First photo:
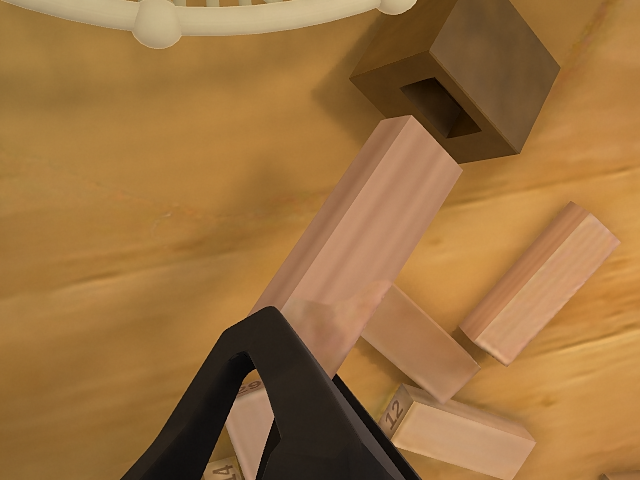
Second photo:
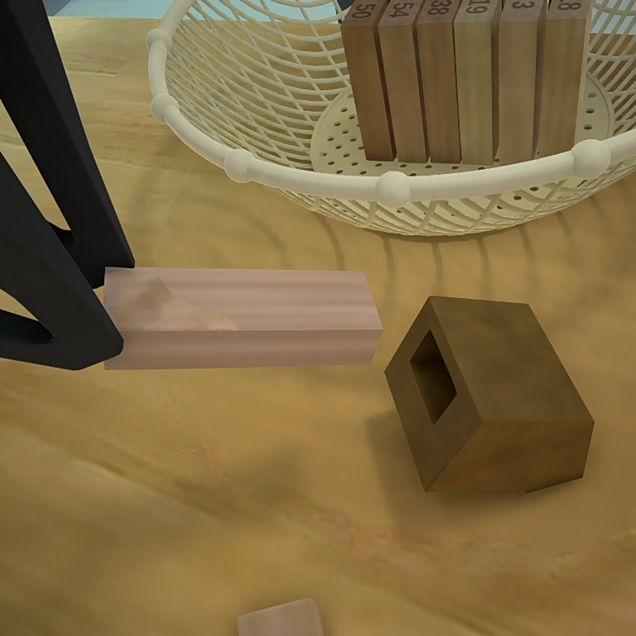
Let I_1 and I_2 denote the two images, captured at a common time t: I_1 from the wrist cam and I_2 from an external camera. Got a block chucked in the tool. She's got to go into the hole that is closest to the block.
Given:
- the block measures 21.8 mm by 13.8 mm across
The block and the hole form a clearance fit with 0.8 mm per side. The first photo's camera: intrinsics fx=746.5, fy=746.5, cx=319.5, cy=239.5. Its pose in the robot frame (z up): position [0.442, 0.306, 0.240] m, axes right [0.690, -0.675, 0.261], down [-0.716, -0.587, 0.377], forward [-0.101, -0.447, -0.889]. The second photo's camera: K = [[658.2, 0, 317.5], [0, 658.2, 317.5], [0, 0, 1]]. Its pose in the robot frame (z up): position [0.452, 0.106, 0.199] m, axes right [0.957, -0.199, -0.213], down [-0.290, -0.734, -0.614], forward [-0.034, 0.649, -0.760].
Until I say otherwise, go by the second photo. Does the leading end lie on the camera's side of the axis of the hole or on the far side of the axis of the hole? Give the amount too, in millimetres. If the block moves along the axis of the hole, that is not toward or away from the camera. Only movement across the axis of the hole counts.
4.6 mm to the camera's side
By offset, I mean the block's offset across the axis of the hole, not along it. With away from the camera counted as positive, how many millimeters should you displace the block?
4.6 mm
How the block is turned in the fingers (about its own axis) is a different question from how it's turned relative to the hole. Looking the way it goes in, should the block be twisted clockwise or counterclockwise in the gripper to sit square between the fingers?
It should be twisted clockwise in the gripper.
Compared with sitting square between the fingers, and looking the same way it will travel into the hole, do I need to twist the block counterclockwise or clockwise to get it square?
clockwise
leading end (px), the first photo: (422, 144)
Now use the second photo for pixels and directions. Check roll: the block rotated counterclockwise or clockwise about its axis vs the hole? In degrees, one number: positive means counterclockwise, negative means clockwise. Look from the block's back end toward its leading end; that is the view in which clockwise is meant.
1.4
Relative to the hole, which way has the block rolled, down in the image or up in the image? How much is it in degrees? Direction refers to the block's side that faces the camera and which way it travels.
1.4 deg up
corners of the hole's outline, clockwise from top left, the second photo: (430, 327), (457, 393), (433, 426), (409, 361)
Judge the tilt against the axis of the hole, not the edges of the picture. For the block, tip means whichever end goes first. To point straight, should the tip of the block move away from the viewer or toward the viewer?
away
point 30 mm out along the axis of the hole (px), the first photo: (396, 190)
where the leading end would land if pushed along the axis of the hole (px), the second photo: (442, 322)
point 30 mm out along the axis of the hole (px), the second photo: (333, 373)
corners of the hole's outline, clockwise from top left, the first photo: (398, 87), (434, 76), (483, 131), (445, 139)
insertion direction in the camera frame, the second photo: [0.93, 0.06, 0.36]
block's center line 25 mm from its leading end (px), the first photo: (372, 220)
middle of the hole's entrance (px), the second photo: (431, 376)
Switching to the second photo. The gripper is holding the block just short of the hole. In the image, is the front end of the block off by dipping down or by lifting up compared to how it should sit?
up
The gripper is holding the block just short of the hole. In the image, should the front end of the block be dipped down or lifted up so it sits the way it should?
down
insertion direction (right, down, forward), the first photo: [0.46, -0.81, 0.36]
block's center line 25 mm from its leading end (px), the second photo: (274, 317)
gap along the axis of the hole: 22.9 mm
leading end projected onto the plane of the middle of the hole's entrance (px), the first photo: (457, 80)
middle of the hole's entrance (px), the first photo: (440, 109)
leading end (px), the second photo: (367, 317)
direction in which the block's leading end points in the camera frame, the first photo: [0.54, -0.80, 0.28]
